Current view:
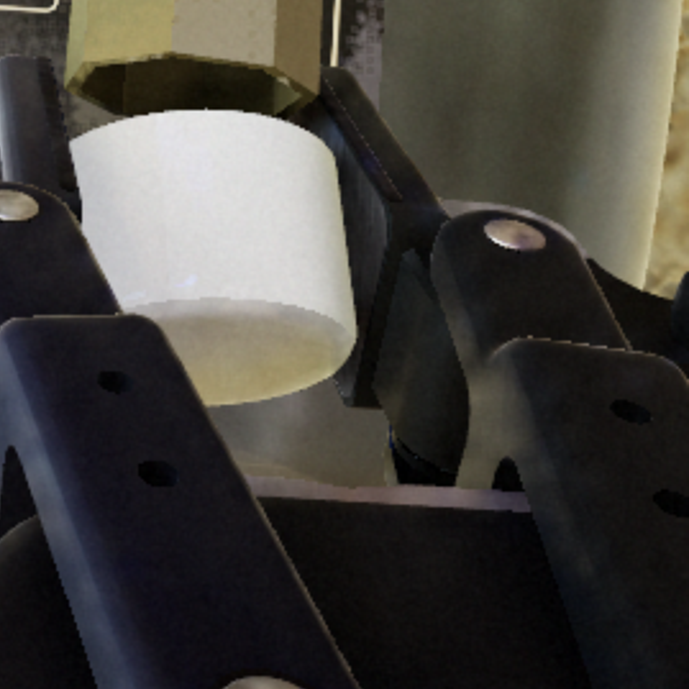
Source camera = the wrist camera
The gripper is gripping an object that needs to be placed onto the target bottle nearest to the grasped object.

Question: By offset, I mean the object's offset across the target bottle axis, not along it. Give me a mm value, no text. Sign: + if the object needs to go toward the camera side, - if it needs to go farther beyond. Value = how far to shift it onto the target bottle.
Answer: 9.4

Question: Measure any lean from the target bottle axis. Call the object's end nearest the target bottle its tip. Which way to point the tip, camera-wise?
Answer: Toward the camera.

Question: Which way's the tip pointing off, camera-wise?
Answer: Away from the camera.

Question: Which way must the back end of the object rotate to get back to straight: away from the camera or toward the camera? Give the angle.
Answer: Away from the camera, 13°

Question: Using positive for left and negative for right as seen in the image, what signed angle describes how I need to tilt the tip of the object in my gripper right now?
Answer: -8°

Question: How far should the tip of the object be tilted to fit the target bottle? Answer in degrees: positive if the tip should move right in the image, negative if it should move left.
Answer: +8°

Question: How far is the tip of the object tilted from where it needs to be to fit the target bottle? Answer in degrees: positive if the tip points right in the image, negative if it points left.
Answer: -8°
